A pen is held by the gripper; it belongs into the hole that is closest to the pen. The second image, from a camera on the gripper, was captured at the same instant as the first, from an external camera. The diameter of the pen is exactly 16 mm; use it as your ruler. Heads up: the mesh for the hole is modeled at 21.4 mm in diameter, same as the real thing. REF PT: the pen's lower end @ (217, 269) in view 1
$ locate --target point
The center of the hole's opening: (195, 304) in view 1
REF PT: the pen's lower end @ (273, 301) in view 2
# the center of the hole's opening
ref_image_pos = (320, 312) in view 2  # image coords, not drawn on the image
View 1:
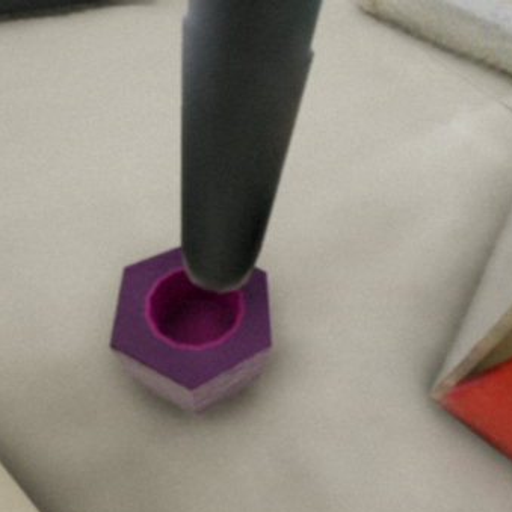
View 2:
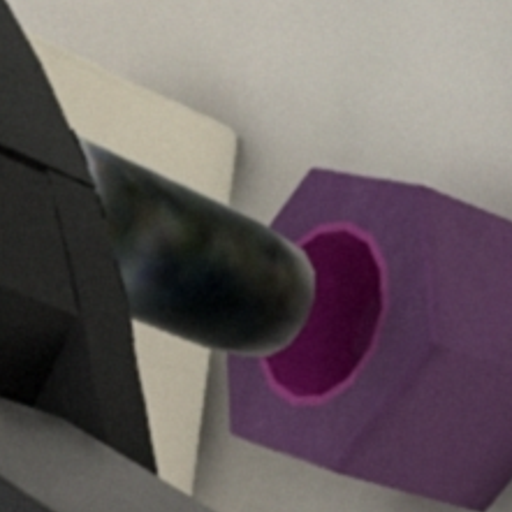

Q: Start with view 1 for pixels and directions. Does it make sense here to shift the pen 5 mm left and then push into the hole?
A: No. Swing the pen's back end 5° left and 6° closer to the camera, pivoting on its leading end. Then make that move, and push it straight in.
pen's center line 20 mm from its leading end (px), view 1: (228, 192)
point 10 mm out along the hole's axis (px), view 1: (193, 281)
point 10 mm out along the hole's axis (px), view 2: (260, 292)
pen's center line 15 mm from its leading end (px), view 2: (187, 264)
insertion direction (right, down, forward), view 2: [0.76, 0.26, 0.59]
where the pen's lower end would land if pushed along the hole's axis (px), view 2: (346, 326)
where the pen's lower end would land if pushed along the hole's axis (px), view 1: (217, 297)
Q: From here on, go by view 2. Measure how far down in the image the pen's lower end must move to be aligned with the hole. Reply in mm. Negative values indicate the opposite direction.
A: 0
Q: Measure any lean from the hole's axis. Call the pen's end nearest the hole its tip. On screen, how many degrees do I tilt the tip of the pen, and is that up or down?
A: 3°, up
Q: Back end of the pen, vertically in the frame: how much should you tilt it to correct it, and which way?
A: 3°, down
